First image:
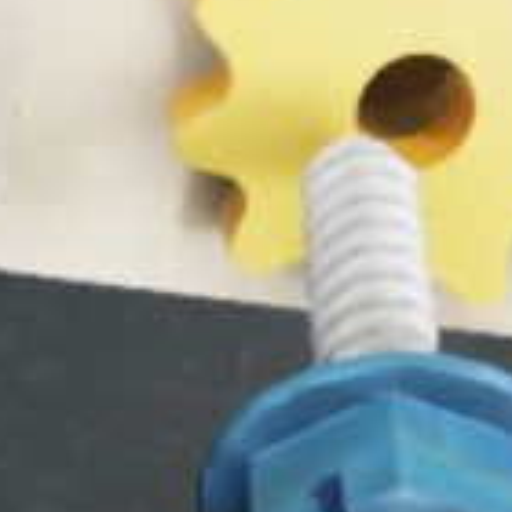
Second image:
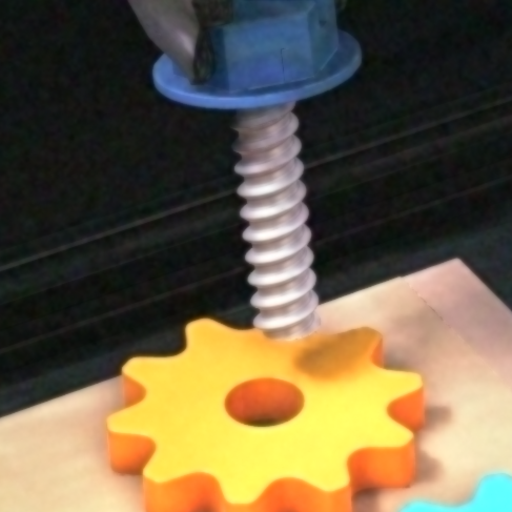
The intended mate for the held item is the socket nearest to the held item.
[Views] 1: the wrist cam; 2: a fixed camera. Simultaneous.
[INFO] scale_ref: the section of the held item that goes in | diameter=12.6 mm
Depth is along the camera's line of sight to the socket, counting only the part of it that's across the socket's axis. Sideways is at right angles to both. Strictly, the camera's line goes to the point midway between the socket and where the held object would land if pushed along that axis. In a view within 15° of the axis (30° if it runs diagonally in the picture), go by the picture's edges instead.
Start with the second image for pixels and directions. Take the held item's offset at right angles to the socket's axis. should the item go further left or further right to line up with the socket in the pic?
further left
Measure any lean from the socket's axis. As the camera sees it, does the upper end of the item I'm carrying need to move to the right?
Yes
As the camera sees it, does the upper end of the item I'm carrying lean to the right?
No
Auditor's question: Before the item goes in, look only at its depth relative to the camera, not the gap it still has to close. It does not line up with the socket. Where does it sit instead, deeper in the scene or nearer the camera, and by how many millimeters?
Deeper in the scene, 7.5 mm
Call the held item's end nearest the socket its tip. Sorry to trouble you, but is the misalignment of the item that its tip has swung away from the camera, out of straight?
No
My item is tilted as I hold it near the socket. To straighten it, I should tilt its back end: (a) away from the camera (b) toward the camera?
b
